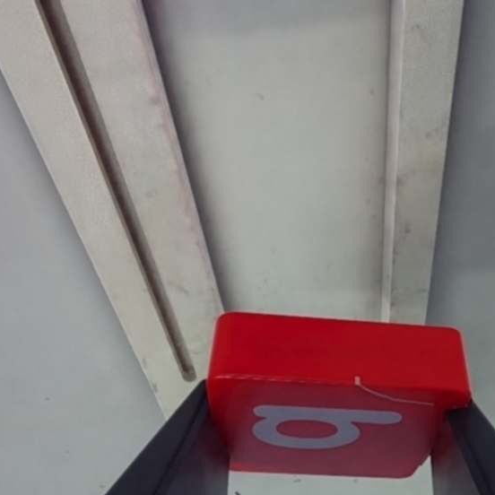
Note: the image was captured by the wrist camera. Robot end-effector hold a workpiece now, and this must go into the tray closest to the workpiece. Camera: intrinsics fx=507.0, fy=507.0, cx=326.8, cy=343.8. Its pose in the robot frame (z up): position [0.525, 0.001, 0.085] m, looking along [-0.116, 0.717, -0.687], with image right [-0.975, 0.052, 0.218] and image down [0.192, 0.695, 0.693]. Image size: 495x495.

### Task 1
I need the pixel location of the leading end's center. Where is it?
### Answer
[328, 380]
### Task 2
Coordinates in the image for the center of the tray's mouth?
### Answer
[304, 266]
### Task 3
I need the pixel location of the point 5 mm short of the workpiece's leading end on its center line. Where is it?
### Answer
[328, 411]
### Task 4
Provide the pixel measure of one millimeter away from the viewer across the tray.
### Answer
4.3
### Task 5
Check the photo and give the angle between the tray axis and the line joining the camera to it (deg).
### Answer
38
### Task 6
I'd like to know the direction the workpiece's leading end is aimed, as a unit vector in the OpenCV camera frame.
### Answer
[0.00, -0.84, 0.55]
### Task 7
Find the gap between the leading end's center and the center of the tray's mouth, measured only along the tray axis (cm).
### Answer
2.84
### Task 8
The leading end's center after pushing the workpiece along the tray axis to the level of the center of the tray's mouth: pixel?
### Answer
[295, 268]
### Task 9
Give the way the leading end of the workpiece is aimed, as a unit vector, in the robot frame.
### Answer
[-0.23, -0.19, -0.96]
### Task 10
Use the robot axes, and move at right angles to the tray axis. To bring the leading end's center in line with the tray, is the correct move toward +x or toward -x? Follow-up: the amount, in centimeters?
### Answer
0.18 cm -x
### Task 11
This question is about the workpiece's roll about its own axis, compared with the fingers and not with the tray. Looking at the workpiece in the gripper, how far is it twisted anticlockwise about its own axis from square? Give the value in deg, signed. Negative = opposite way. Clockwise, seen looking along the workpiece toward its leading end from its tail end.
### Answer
-9
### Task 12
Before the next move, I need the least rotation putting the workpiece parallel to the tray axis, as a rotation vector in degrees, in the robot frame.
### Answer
[11, -13, 0]
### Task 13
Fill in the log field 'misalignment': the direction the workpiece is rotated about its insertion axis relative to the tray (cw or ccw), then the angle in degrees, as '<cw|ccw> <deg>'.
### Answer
cw 9
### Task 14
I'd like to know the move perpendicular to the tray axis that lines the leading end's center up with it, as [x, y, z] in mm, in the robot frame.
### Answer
[-1.8, 0.0, 0.0]
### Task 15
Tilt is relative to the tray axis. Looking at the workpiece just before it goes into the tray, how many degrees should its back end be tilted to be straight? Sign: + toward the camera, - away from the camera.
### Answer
+9°
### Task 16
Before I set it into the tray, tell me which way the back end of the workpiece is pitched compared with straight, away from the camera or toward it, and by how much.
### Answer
Away from the camera by 9°
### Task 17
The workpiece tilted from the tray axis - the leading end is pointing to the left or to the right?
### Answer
right
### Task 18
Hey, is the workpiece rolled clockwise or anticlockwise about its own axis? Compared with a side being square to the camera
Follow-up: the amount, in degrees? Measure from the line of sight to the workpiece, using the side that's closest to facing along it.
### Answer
7° clockwise
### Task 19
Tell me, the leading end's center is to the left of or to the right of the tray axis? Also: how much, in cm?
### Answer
0.17 cm left
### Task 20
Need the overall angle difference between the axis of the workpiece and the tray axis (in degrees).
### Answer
17
